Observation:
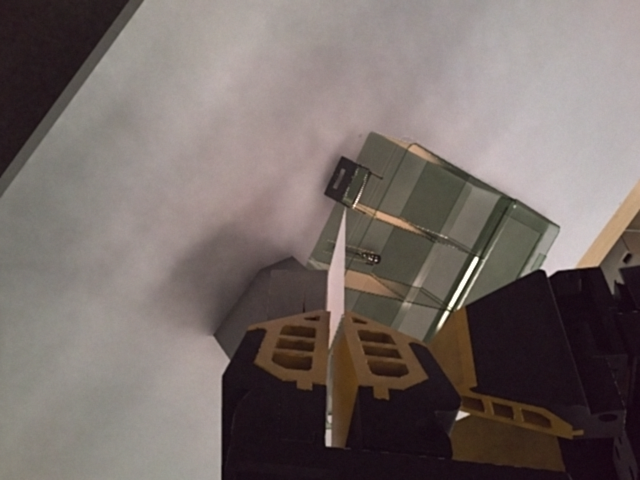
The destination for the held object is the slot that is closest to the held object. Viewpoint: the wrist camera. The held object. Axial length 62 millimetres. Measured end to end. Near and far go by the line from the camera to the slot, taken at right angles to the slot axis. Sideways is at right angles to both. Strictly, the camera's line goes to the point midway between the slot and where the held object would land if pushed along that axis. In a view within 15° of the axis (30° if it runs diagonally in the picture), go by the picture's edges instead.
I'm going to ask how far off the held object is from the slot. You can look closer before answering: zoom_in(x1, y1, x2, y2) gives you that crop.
zoom_in(180, 170, 450, 440)
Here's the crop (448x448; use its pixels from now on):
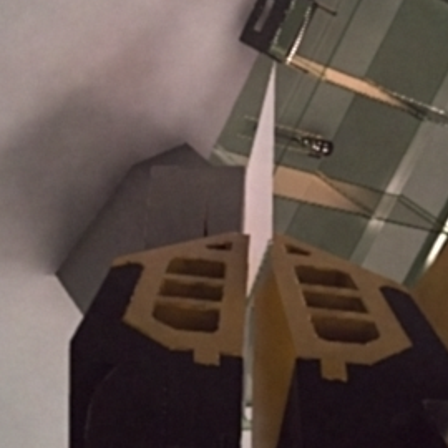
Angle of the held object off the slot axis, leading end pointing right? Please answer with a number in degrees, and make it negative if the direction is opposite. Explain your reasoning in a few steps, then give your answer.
Leading end at [245, 244]
50 mm back along its center line: [267, 168]
If it were straight, that would be at [217, 158]
The difference has a component of 42.3 px right
At about 4.74 px/mm, that's 42.3 / 4.74 = 8.9 mm
Its rear end leans asin(8.9 / 50) = 10° that way, so its leading end points left
Answer: -10
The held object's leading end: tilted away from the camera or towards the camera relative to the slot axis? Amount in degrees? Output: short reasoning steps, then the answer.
Leading end at [245, 244]
50 mm back along its center line: [267, 168]
If it were straight, that would be at [217, 158]
The difference has a component of 25.8 px towards the camera
At about 4.23 px/mm, that's 25.8 / 4.23 = 6.1 mm
Its rear end leans asin(6.1 / 50) = 7° that way, so its leading end points away from the camera
Answer: away, 7°
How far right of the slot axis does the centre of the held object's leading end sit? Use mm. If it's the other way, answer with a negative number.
11.6
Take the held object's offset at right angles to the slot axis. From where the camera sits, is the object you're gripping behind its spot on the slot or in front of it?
In front
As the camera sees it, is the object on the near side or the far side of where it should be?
the near side
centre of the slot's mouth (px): [206, 259]
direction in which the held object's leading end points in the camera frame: [-0.08, 0.45, 0.89]
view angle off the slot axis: 22°
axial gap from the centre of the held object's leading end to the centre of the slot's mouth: 30.4 mm
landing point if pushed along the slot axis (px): [257, 281]
